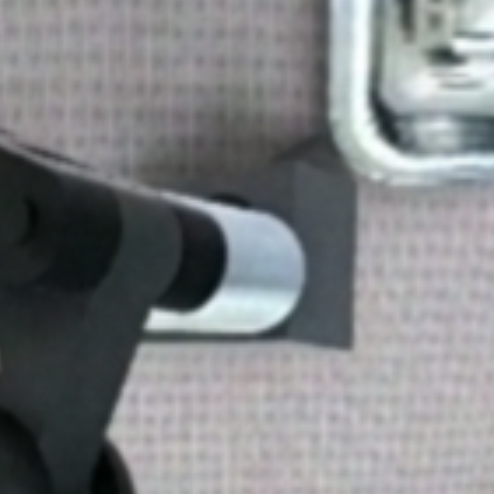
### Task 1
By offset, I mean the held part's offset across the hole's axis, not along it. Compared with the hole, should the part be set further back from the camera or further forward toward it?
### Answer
Further back

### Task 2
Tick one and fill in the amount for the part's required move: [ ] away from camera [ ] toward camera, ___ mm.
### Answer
Away from camera, 24.9 mm

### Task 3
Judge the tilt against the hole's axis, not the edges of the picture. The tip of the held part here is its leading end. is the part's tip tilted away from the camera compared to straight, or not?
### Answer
yes

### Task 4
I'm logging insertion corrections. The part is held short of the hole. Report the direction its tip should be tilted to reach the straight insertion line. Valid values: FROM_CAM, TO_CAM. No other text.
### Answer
TO_CAM

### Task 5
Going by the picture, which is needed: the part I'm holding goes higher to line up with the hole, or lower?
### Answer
higher

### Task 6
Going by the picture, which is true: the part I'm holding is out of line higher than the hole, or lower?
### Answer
lower

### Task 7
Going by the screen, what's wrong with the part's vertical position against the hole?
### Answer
It's low
